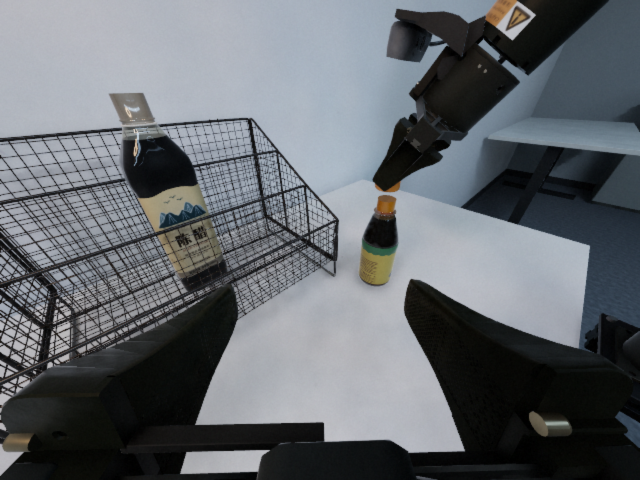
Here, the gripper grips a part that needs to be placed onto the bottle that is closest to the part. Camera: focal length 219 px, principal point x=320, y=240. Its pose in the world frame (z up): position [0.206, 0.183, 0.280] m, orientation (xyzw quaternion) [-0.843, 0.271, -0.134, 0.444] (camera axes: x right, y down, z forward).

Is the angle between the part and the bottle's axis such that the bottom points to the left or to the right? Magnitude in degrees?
Left, 1.5 degrees
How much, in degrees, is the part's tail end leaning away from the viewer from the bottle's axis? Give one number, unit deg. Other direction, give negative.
-2.6
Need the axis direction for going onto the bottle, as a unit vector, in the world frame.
[0.00, 0.00, -1.00]
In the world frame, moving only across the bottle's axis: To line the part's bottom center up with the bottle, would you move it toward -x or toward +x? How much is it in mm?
+x, 10.4 mm
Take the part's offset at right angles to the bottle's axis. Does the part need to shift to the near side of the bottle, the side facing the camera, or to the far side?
far
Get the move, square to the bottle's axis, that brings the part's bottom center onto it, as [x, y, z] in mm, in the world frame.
[10.4, 4.4, 0.0]
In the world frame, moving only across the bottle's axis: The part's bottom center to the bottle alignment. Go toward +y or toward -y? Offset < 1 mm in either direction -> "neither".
+y
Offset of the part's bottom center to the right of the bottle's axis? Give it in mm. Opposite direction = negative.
-2.8
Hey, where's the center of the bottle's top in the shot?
x=387, y=198
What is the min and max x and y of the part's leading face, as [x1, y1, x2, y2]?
[374, 182, 399, 192]
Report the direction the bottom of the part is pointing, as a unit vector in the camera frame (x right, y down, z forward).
[0.00, 0.79, 0.61]
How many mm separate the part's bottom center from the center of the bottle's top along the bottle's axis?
20.3 mm
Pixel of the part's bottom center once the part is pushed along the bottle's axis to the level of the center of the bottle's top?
x=384, y=201
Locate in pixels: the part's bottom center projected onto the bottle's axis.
x=389, y=184
